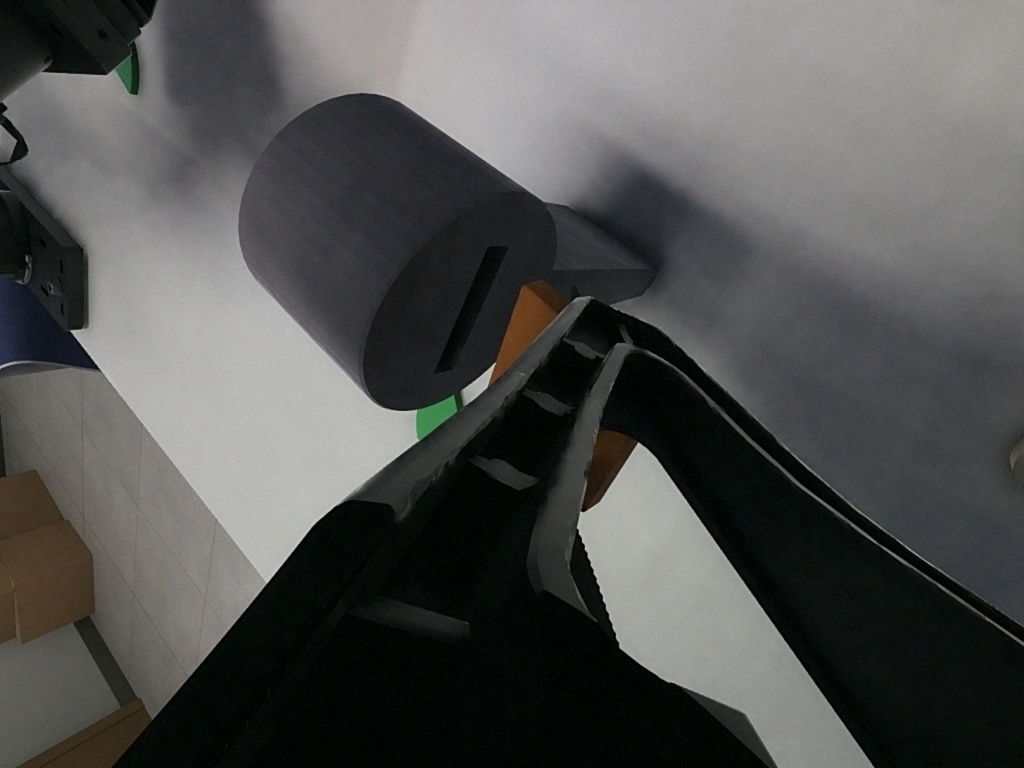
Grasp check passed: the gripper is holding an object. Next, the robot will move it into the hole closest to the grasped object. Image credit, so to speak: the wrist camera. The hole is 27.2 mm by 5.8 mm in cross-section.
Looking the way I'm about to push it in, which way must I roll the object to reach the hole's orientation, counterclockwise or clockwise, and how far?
Clockwise, 12°.

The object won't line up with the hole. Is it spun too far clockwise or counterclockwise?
It's spun 12° too far counterclockwise.
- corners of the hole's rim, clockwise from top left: (487, 246), (509, 245), (453, 369), (433, 374)
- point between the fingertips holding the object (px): (560, 407)
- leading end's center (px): (508, 346)
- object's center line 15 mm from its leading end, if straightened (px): (577, 405)
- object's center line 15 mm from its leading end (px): (572, 408)

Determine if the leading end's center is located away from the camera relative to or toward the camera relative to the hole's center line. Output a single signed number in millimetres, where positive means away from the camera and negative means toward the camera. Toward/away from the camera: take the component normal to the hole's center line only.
-6.7

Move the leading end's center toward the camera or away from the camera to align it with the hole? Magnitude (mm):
away, 6.7 mm

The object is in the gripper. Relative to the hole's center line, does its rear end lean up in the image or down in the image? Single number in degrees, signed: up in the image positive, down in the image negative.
-3

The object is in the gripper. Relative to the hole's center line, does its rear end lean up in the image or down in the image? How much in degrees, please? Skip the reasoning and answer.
down, 3°
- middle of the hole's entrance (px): (469, 313)

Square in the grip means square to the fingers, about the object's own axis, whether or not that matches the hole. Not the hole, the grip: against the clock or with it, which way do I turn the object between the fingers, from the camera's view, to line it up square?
with
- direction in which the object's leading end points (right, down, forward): [-0.64, -0.64, 0.43]

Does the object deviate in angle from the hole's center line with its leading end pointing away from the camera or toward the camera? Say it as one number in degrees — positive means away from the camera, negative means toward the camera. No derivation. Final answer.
4

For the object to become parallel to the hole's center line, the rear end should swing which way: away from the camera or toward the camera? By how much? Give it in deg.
away, 4°
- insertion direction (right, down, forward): [-0.69, -0.62, 0.37]
